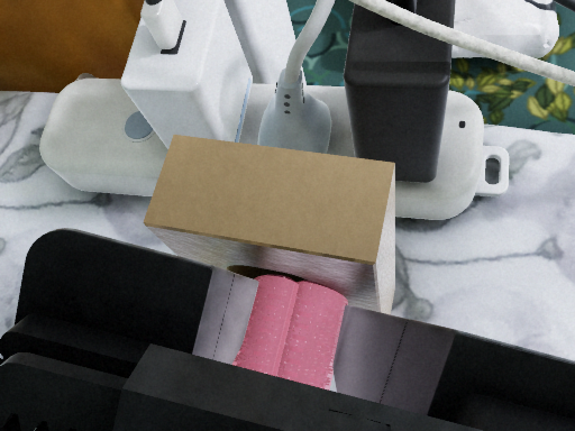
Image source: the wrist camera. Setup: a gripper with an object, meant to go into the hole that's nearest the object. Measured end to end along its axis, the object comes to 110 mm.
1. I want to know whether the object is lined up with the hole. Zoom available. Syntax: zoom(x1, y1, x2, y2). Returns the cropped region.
zoom(180, 191, 420, 431)
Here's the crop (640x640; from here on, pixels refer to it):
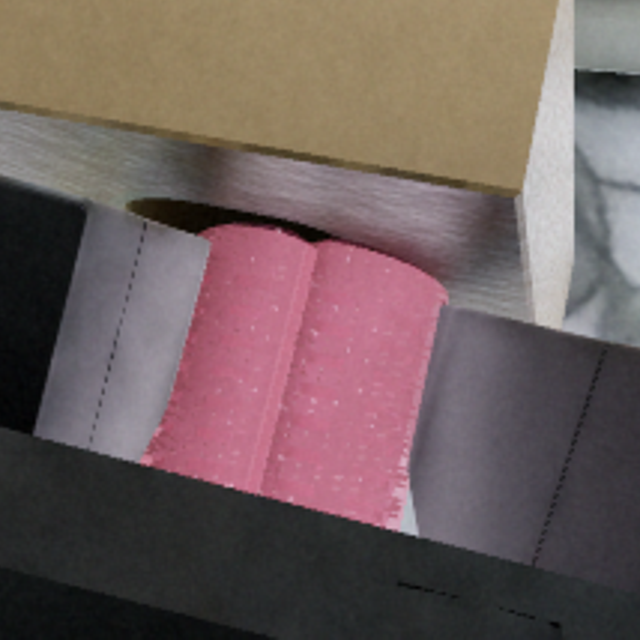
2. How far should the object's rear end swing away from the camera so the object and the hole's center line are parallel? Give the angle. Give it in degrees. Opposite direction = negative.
+1
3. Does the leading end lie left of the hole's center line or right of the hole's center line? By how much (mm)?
Right, 7.9 mm
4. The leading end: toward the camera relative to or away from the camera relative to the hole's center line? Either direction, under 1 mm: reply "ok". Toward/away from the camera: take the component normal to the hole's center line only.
Toward
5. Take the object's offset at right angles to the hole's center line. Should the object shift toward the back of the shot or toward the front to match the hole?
Toward the back
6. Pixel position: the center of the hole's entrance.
(252, 244)
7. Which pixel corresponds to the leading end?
(324, 262)
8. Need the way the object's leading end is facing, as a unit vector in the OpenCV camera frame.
[0.24, -0.90, 0.36]
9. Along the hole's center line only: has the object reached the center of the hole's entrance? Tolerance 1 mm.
Yes
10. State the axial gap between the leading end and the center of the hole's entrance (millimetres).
0.5 mm
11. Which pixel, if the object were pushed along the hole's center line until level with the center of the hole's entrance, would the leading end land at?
(325, 257)
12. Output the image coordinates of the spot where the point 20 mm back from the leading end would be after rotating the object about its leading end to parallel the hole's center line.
(280, 447)
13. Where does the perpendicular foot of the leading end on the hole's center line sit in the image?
(251, 248)
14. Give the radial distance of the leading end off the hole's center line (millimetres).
8.2 mm
